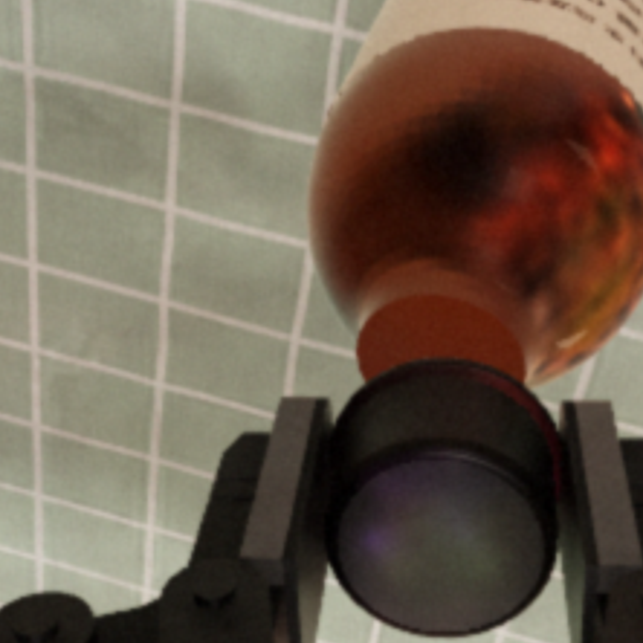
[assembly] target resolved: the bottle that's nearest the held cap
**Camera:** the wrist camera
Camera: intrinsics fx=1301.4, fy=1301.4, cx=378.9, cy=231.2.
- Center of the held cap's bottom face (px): x=445, y=461
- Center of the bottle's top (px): x=440, y=364
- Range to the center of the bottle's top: 19.9 cm
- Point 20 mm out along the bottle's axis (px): x=414, y=455
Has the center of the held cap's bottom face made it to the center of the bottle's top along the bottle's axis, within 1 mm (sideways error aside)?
No
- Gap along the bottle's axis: 16.7 mm
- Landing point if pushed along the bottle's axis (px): x=465, y=384
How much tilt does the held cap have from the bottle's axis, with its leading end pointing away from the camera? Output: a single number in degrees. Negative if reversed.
+14.4
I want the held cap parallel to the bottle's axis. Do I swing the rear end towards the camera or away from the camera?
Away
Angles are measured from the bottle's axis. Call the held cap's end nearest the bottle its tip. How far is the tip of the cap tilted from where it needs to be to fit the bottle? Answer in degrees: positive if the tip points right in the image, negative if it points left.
-5.2°
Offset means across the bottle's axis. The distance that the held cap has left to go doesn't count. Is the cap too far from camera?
Yes
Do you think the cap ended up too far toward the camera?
No
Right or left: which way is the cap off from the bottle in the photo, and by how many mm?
Right, 4.5 mm
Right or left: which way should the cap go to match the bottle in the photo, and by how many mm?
Left, 4.5 mm
